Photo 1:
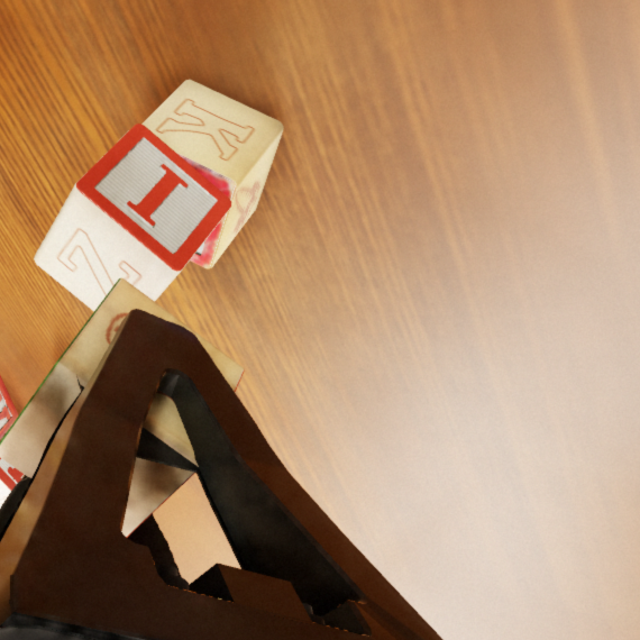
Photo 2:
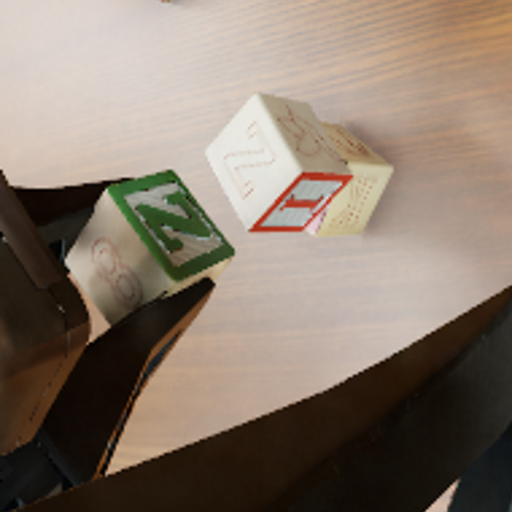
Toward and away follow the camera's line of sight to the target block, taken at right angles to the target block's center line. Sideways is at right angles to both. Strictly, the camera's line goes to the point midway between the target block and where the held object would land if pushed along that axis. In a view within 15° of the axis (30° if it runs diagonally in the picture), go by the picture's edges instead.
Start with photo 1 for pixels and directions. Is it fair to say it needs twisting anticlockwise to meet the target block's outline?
No
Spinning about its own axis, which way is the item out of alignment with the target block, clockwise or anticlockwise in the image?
It's out anticlockwise.
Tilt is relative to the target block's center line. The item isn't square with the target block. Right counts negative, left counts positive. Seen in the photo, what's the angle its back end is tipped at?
-3°
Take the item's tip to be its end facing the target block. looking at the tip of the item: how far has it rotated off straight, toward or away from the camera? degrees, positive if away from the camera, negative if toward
+14°
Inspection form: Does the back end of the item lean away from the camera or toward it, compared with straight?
The back end leans 14° toward the camera.
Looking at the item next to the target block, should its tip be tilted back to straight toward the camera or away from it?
Its tip should be tilted back toward the camera.
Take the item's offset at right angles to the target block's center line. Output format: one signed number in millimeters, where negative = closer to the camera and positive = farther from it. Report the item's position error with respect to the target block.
-13
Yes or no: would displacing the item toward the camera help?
No
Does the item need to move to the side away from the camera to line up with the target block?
Yes
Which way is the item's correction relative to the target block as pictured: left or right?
Left
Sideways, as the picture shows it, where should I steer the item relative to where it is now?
Further left
